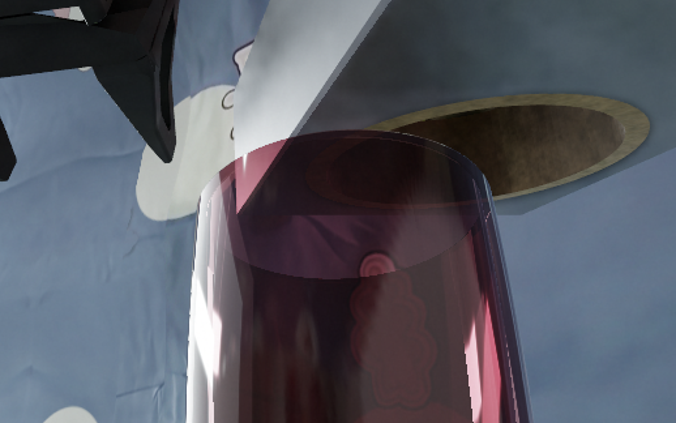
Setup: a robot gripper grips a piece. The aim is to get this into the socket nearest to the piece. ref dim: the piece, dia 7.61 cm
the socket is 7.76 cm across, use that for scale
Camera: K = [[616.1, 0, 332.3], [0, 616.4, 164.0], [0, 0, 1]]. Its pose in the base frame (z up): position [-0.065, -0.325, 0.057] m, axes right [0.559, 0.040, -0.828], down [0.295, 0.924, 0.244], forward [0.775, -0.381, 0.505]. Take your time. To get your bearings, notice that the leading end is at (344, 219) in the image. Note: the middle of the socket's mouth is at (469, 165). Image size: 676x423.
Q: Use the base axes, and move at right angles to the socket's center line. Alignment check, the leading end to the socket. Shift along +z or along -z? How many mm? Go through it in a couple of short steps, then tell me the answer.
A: Move right ≈ 34.6 mm, along [0.43, -0.03, -0.90]
Move to the far side ≈ 4.7 mm, along [0.90, -0.07, 0.43]
z: 34.6 × -0.9 + 4.7 × 0.43 = -29.1 mm
So: -z, 29.1 mm
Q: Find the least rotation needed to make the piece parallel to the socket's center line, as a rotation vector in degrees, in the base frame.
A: [8, -1, -15]
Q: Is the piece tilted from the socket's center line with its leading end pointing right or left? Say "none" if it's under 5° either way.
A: none
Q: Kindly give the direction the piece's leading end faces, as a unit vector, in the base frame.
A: [0.18, -0.97, 0.13]
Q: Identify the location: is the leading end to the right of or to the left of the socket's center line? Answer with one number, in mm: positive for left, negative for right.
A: +34.6
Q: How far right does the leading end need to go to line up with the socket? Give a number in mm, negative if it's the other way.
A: +34.6
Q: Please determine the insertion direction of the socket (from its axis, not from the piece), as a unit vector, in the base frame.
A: [-0.08, -1.00, 0.00]
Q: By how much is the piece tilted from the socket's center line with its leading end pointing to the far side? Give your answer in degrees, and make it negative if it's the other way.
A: +17
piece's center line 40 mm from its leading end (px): (354, 374)
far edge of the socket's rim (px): (462, 201)
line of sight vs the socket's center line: 73°
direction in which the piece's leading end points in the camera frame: [-0.05, -0.81, 0.58]
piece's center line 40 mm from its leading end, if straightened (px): (359, 381)
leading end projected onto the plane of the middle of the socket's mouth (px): (340, 176)
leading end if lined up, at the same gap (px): (476, 208)
